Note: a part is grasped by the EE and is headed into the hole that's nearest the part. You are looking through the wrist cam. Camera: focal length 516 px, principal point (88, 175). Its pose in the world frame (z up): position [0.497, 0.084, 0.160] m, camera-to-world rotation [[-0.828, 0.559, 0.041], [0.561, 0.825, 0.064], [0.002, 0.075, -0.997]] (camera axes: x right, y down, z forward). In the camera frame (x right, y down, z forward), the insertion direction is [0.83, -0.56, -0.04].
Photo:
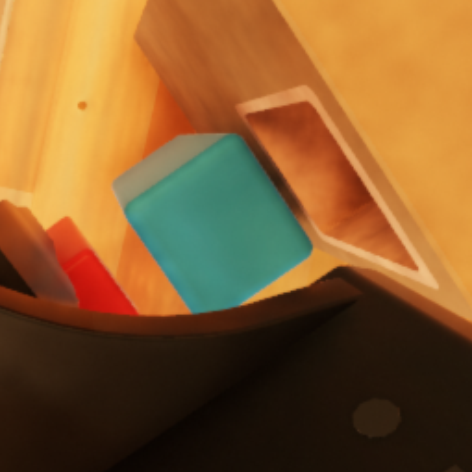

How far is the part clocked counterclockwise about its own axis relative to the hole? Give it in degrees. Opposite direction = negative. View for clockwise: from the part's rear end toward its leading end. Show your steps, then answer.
Across its leading end, its midline runs from (76, 226) to (168, 351)
Matched to the hole, that would run from (75, 225) to (171, 355)
So it's rolled about 7° clockwise
Answer: -7
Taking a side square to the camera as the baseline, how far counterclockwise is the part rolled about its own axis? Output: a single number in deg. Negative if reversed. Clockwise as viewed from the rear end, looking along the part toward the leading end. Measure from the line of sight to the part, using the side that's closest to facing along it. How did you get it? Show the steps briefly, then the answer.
Across its leading end, its midline runs from (76, 226) to (168, 351)
Square to the camera, that would run from (75, 225) to (174, 360)
So it's rolled about 22° clockwise
Answer: -22
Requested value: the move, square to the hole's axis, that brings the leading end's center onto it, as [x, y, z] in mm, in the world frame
[0.0, 2.2, 0.8]
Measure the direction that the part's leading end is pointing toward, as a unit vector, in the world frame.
[-0.99, -0.03, -0.11]
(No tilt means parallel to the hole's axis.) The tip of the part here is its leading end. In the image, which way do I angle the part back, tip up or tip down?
Tip down
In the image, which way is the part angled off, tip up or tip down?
Tip up
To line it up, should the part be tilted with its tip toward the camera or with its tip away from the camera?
Tilt it 5° with its tip toward the camera.
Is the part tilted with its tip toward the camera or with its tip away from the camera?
It's tilted 5° with its tip away from the camera.
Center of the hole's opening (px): (317, 179)
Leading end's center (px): (123, 290)
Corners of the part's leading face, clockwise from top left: (66, 211), (146, 319), (199, 395), (89, 247)
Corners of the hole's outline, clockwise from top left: (242, 113), (309, 100), (422, 273), (322, 234)
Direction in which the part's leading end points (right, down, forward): [0.80, -0.59, 0.06]
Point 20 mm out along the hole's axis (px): (218, 244)
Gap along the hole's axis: 38.0 mm
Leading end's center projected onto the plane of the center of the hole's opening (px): (308, 168)
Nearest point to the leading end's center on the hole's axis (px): (131, 302)
